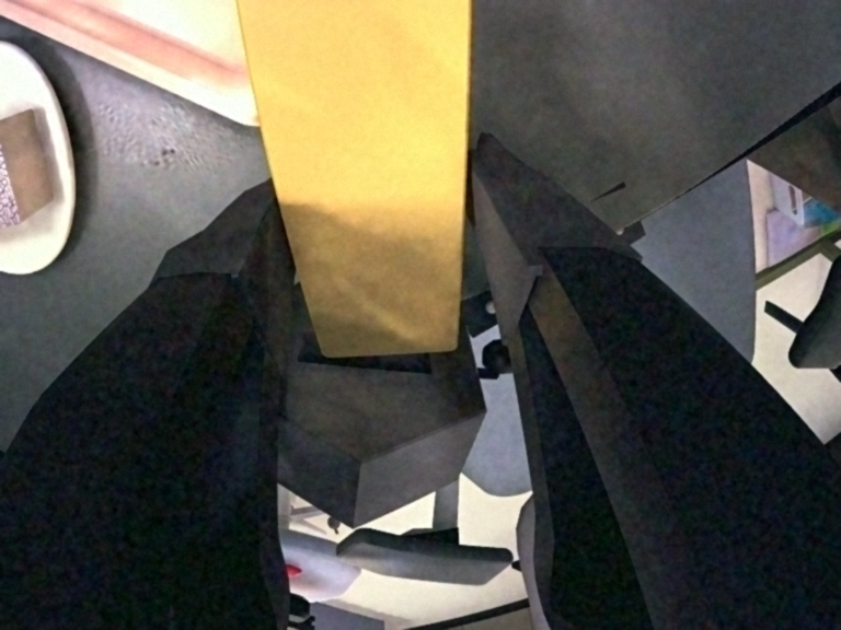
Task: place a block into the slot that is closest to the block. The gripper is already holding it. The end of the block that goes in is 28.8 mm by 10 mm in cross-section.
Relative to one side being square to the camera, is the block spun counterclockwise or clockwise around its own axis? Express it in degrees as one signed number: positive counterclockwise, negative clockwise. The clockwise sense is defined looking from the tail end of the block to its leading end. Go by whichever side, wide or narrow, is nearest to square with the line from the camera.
-4.8
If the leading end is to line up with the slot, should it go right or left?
left
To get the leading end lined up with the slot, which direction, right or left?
left
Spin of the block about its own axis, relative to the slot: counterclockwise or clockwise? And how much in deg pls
0.3° counterclockwise
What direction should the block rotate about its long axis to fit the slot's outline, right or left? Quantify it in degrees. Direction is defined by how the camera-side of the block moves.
0.3° left
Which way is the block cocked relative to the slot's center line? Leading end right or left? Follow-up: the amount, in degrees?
10.8° right
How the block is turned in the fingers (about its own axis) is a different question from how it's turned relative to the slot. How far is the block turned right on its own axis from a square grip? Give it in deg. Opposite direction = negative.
-0.9
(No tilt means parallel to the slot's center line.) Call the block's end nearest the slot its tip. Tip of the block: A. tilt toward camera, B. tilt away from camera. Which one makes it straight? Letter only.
A
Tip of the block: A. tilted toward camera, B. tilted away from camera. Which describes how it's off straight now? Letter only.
B
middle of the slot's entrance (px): (365, 352)
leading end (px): (389, 337)
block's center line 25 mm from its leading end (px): (378, 247)
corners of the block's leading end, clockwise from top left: (326, 324), (452, 317), (457, 351), (323, 359)
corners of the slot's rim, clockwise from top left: (304, 330), (428, 342), (431, 374), (296, 361)
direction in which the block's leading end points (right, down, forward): [0.02, 0.68, 0.73]
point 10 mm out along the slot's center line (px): (370, 316)
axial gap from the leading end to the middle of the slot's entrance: 5 mm
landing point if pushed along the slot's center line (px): (386, 354)
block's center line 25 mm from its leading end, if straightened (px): (407, 234)
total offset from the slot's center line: 5 mm
